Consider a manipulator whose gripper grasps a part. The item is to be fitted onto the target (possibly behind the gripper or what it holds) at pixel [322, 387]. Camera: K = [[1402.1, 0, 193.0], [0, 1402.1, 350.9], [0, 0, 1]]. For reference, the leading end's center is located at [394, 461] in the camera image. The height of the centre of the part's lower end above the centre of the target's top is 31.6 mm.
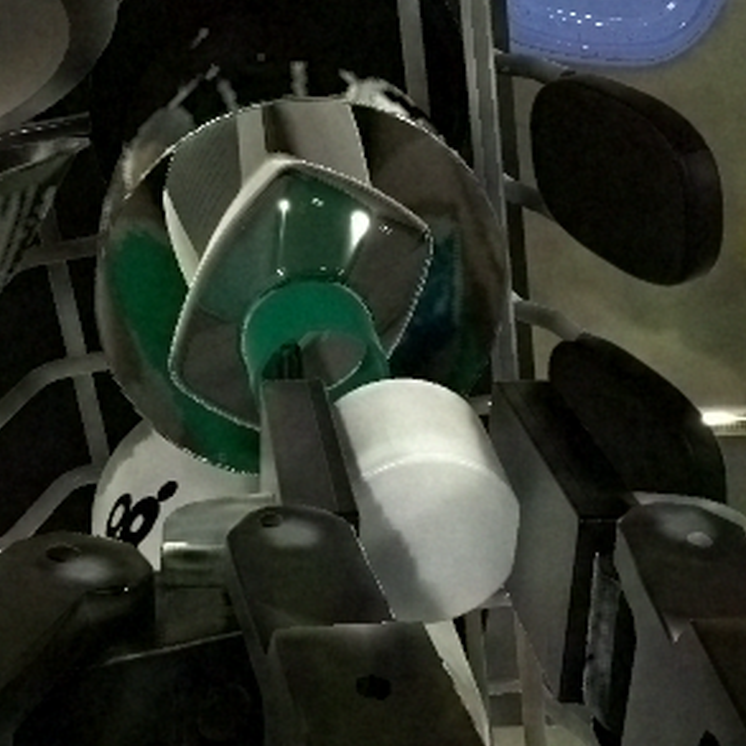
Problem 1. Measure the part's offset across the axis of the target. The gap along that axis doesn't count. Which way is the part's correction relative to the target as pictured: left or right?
Left

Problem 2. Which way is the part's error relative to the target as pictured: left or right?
Right

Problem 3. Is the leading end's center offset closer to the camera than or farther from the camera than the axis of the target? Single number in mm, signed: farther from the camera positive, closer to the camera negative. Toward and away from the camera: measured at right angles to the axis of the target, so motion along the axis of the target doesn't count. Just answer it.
-4.0
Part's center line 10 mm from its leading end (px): [409, 506]
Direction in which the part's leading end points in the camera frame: [-0.05, -0.44, 0.89]
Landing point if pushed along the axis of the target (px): [356, 351]
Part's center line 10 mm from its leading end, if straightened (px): [409, 504]
